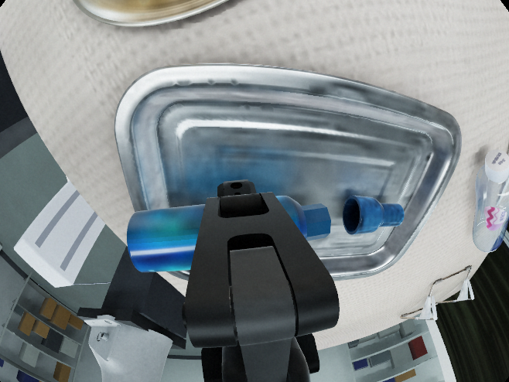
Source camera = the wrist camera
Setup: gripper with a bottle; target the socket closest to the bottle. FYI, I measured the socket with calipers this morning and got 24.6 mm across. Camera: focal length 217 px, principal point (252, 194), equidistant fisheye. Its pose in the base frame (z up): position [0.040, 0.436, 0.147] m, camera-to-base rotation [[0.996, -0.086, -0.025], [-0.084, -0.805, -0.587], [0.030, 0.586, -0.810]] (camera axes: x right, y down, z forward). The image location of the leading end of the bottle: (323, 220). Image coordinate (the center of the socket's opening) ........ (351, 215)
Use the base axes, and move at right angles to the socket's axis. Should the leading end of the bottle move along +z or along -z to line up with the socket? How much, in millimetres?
-z, 6 mm

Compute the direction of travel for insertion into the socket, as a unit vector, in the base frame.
[0.99, -0.15, 0.00]

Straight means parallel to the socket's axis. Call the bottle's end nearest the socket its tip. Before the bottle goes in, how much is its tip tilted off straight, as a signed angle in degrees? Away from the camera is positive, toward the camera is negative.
+3°

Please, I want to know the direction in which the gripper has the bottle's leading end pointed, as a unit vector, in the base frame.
[0.99, -0.07, -0.14]

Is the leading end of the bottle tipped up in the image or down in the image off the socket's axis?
Up

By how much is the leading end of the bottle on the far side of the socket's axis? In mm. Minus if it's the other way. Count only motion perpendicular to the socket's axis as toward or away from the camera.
-5

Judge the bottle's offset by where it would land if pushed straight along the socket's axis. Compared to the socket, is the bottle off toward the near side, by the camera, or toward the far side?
Toward the near side, 5 mm.

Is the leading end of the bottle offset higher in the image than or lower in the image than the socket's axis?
Lower

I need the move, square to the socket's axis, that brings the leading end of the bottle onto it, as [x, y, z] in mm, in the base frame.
[-0.1, -0.4, -6.2]

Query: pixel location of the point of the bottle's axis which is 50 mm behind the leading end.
(249, 231)

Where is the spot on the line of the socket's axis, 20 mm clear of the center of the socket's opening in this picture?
(326, 214)

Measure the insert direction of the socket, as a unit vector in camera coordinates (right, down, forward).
[1.00, 0.04, 0.06]

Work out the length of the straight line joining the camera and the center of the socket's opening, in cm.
16.4 cm

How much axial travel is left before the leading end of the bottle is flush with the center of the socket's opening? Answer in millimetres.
25 mm

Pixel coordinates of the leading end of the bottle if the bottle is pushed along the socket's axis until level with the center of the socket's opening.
(354, 220)

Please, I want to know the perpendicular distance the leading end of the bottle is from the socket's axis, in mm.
6 mm
